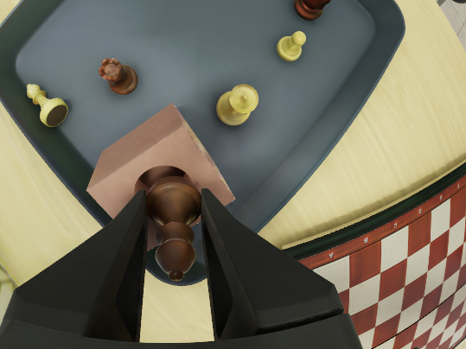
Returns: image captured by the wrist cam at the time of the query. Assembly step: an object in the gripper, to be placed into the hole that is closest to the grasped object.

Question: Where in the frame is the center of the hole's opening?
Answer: x=164, y=192
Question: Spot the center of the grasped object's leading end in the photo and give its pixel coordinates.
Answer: x=173, y=198
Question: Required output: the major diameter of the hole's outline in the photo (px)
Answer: 60 px
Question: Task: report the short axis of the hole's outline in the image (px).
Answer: 51 px
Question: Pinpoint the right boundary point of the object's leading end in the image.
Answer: x=199, y=195
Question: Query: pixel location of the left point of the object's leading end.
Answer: x=147, y=200
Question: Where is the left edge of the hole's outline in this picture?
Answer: x=134, y=196
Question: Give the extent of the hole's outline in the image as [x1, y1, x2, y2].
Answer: [134, 165, 194, 216]
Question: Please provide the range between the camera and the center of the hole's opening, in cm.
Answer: 12.7 cm
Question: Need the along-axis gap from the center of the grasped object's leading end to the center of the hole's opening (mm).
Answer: 3.2 mm
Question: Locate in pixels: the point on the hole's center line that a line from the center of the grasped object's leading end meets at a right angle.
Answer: x=164, y=196
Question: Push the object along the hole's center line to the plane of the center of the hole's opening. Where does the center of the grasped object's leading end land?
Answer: x=173, y=194
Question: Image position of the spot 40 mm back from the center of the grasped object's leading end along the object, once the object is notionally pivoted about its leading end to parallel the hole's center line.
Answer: x=185, y=258
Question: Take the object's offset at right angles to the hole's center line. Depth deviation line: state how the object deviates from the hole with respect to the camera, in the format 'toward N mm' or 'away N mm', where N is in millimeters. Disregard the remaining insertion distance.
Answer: away 2.0 mm
